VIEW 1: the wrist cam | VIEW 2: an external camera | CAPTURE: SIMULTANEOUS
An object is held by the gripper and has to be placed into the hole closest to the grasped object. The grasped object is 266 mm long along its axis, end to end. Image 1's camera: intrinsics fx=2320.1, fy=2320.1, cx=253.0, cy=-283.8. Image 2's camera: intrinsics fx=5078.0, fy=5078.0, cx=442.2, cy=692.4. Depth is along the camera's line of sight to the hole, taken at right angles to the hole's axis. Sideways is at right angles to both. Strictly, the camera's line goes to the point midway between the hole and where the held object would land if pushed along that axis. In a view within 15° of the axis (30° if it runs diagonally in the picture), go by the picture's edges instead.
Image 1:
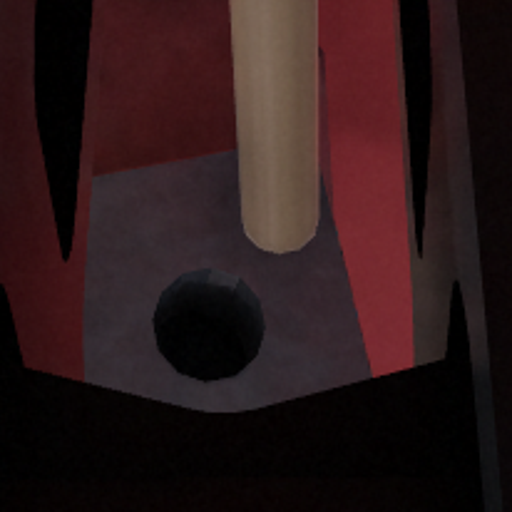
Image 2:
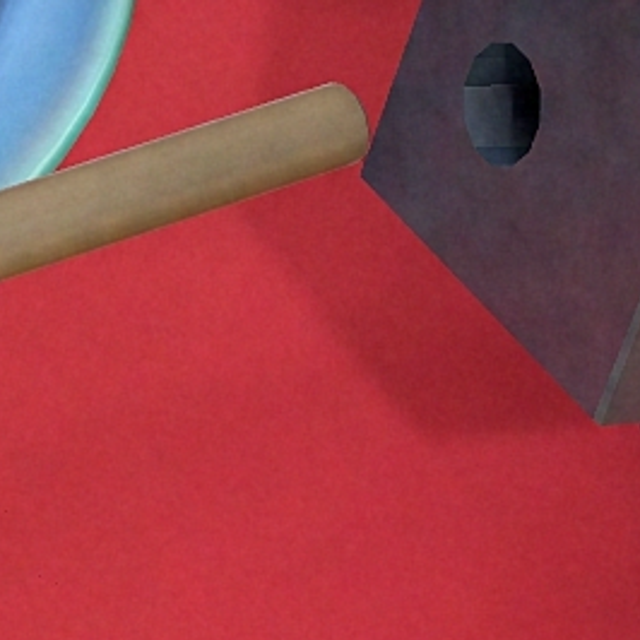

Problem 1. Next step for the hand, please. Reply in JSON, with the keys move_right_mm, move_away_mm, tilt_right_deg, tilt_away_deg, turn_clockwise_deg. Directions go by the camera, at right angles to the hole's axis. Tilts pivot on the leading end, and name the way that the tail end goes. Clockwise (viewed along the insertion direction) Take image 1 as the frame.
{"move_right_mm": -2.6, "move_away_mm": -8.5, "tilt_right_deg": 11, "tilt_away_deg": -10, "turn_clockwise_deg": 0}
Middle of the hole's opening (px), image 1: (209, 324)
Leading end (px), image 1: (280, 221)
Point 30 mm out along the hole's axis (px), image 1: (241, 234)
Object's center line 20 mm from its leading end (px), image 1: (276, 100)
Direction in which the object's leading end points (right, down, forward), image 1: [0.02, 0.65, 0.76]
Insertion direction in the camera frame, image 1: [-0.10, 0.46, 0.88]
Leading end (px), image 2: (348, 121)
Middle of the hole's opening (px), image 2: (501, 104)
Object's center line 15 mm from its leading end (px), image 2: (194, 172)
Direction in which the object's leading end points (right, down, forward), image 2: [0.81, -0.32, 0.50]
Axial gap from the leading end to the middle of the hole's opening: 9 mm
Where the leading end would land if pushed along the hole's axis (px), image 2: (434, 118)
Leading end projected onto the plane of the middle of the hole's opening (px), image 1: (269, 247)
